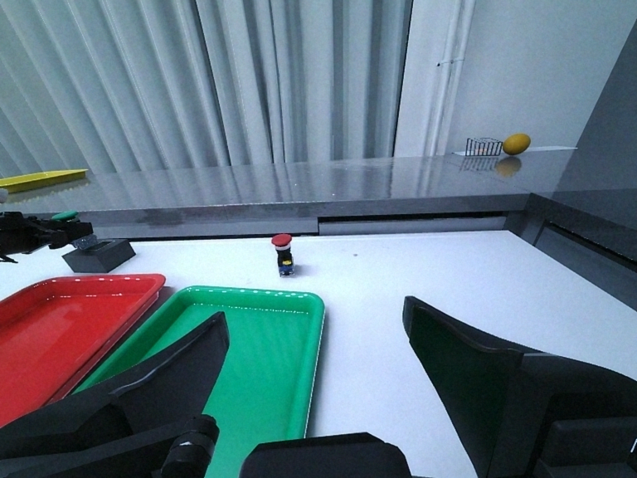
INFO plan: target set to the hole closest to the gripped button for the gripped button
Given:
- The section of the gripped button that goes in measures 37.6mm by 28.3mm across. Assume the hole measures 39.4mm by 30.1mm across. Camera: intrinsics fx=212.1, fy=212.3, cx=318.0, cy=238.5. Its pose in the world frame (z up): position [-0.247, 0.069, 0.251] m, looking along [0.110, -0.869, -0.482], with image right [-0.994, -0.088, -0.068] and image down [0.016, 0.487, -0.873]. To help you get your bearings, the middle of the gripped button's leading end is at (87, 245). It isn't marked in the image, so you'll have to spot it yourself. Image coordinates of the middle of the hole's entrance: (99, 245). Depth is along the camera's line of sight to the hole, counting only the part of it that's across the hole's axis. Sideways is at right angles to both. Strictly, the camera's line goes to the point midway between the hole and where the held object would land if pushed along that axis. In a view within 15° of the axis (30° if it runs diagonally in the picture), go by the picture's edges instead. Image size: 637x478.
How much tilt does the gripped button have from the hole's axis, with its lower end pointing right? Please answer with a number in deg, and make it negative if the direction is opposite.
1
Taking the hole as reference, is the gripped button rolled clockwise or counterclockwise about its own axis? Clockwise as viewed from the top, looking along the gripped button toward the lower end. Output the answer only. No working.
Clockwise
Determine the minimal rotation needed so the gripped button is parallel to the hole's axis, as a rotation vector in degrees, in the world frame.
[1, 0, 0]
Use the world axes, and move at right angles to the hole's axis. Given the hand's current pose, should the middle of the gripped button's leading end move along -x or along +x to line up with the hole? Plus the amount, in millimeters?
Hard to tell from this view: probably between 21.0 mm -x and 10.0 mm -x. A closer look or another angle would help.
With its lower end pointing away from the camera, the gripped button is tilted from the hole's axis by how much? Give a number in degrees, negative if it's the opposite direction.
1
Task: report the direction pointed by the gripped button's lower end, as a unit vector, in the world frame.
[0.00, -0.02, -1.00]
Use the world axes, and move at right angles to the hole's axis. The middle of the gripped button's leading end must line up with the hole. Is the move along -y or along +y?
-y
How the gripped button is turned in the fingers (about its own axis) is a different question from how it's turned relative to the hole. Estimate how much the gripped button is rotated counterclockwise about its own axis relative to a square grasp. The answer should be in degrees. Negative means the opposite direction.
-9
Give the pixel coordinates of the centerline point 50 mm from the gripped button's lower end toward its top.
(72, 225)
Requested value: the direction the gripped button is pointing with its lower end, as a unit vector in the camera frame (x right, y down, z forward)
[0.06, 0.86, 0.50]
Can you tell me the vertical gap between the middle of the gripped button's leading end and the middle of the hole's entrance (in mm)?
6.7 mm
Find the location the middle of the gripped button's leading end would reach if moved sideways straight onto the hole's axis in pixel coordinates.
(98, 242)
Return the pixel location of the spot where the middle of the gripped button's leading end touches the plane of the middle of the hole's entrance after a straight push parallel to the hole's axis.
(88, 248)
